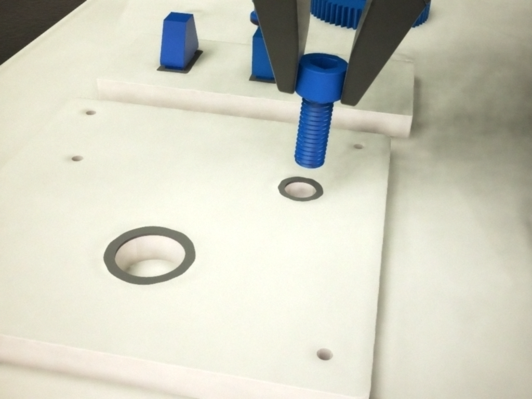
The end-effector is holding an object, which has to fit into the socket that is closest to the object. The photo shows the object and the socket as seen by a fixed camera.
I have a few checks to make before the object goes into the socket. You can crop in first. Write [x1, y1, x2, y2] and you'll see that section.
[200, 40, 430, 270]
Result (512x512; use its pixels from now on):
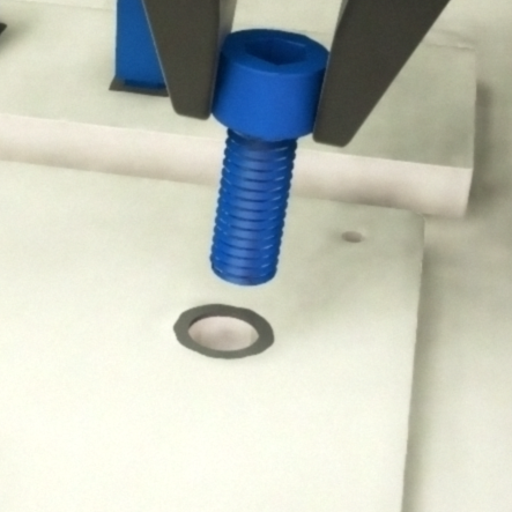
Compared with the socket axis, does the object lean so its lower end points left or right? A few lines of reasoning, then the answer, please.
Lower end at (242, 267)
20 mm back along its center line: (265, 116)
If it were straight, that would be at (255, 115)
The difference has a component of 10.0 px right
At about 8.88 px/mm, that's 10.0 / 8.88 = 1.1 mm
Its tail end leans asin(1.1 / 20) = 3° that way, so its lower end points left
Answer: left
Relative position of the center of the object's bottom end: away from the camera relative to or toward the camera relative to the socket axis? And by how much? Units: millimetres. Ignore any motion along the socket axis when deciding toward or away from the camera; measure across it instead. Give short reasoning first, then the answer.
Lower end at (242, 267), socket at (223, 330)
Gap along the axis ≈ 13.0 mm
Pushed straight in, it lands at (235, 356)
Its miss has a component of 25.1 px toward the camera
Scale that way ≈ 4.37 px/mm
Offset = 25.1 / 4.37 = 5.7 mm
Answer: toward, 5.7 mm
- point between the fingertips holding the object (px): (253, 119)
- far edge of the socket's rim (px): (225, 311)
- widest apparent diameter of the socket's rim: 70 px
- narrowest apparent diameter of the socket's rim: 38 px
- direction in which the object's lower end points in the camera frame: [-0.09, 0.82, 0.56]
